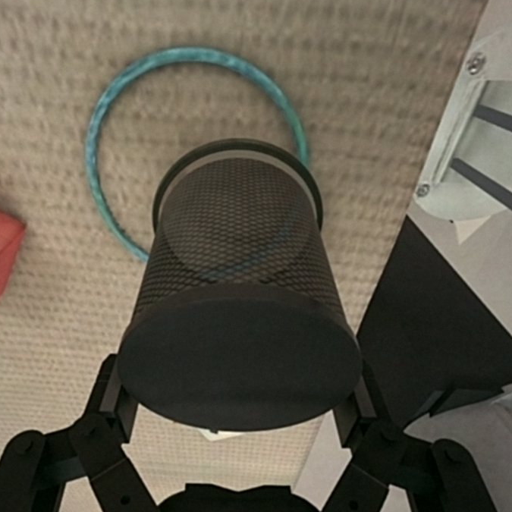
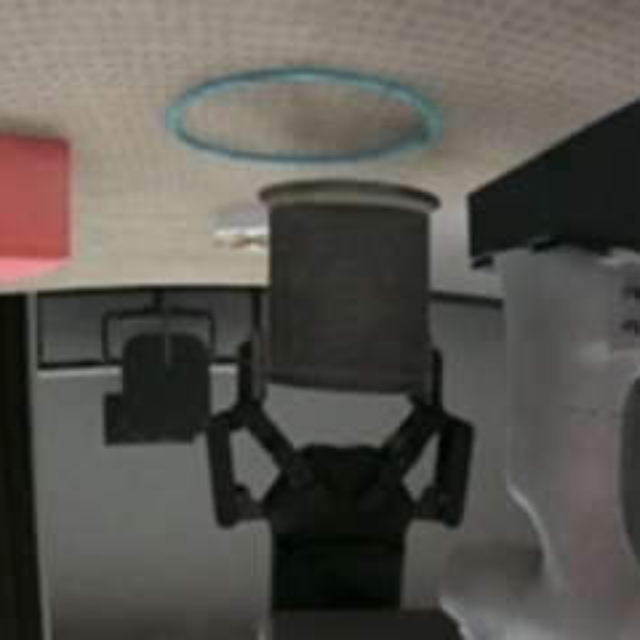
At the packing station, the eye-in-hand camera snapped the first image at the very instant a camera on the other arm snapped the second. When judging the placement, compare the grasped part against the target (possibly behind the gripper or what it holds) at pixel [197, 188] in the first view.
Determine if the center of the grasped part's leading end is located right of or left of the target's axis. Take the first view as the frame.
Right

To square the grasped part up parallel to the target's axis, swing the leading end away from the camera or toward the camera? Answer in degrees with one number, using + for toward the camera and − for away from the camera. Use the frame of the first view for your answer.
-7

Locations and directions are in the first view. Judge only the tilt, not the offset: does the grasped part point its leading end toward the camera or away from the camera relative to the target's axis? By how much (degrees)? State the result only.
Toward, 7°

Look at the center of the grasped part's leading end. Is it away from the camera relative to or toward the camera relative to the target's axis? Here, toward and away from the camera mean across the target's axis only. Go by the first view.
Away
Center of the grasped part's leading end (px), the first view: (236, 225)
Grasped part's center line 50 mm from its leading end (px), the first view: (236, 288)
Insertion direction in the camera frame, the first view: [0.03, -0.68, 0.73]
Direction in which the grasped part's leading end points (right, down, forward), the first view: [0.03, -0.76, 0.64]
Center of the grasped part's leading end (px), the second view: (349, 193)
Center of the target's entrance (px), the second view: (302, 128)
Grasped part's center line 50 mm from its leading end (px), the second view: (348, 289)
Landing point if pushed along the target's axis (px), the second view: (347, 136)
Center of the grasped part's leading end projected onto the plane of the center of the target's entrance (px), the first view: (236, 202)
